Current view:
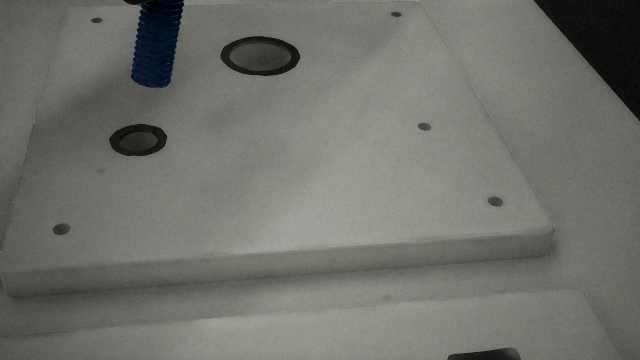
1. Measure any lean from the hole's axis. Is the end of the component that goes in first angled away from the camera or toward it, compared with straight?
toward

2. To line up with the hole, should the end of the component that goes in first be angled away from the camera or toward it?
away

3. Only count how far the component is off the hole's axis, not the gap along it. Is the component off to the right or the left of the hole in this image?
The right

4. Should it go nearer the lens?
No

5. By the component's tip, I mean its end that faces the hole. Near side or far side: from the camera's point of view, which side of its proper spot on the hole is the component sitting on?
Near side

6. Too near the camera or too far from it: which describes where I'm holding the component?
Too near the camera.

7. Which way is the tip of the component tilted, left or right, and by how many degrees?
Left, 14 degrees

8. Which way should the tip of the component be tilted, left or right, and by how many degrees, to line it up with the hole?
Right, 14 degrees

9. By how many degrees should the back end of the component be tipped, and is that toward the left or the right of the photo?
14°, toward the left.
